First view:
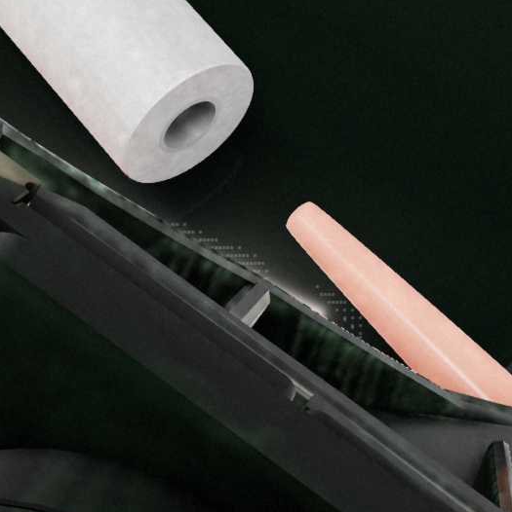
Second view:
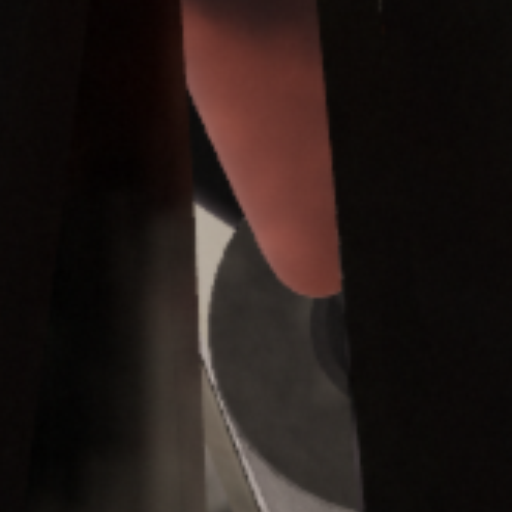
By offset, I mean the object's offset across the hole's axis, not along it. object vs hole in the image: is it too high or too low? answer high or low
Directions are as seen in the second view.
low
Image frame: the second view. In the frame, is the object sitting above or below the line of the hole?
Below
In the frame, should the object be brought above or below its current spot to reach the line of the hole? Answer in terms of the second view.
Above
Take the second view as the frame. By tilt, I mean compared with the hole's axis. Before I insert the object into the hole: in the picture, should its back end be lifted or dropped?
Dropped
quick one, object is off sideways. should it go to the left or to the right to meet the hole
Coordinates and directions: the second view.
to the right
